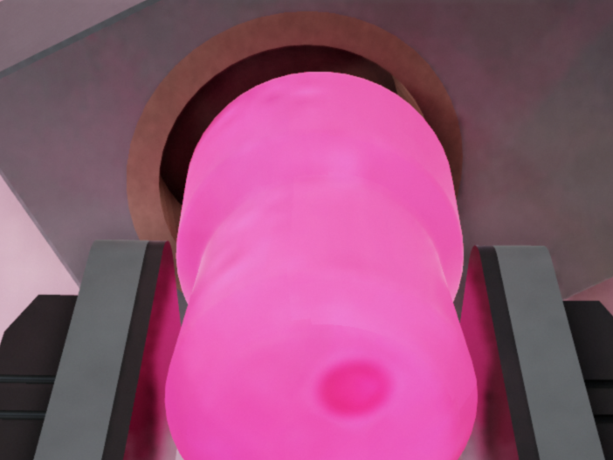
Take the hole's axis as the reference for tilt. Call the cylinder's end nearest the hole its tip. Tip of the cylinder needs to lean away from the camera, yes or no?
No
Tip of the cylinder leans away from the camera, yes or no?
Yes
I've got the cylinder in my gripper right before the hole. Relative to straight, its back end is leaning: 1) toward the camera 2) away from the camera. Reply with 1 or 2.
1
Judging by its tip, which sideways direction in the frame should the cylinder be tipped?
Left
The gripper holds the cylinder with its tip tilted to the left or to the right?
The tip is tilted to the right.
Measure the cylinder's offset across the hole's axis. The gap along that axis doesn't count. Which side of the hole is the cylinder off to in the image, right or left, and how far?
Right, 1.7 mm
